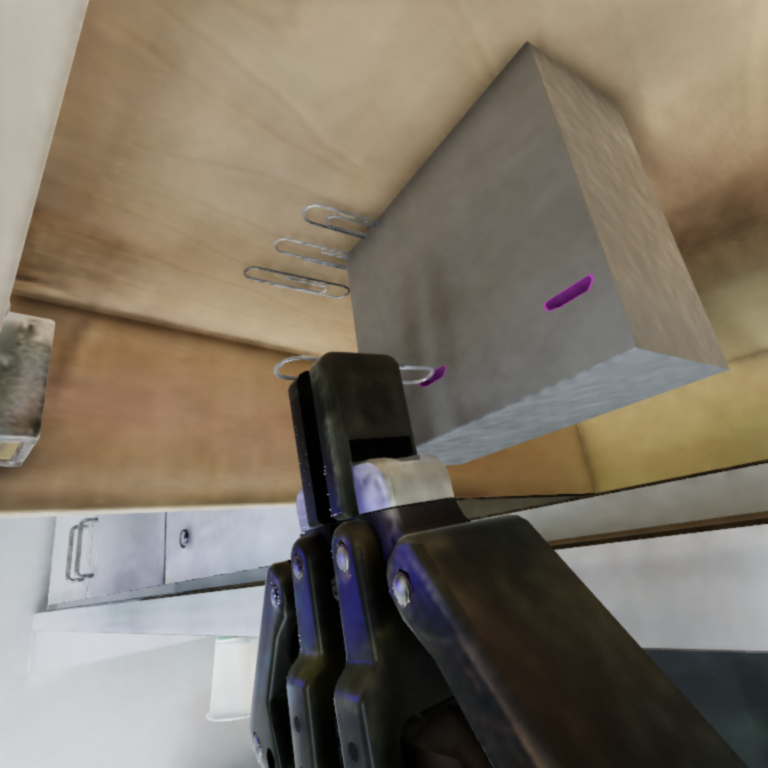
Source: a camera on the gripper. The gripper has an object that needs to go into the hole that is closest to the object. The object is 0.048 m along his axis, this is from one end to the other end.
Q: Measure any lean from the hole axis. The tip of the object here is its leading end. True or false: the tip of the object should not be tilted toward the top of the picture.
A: True
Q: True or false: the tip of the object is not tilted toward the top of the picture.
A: False
